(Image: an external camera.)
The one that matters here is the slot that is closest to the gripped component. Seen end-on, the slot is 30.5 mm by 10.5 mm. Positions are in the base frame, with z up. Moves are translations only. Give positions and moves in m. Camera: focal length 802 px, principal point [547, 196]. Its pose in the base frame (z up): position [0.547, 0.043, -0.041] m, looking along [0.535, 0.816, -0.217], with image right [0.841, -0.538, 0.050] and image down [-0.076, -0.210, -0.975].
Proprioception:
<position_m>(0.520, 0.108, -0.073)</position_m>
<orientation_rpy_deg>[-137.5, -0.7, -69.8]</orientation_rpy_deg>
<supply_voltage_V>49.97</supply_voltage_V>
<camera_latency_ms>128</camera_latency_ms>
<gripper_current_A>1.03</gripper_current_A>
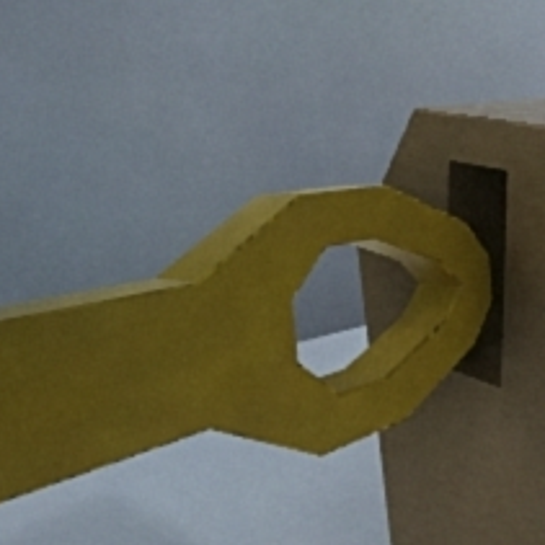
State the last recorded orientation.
[-137.5, -0.7, -69.8]
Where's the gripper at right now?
(0.520, 0.108, -0.073)
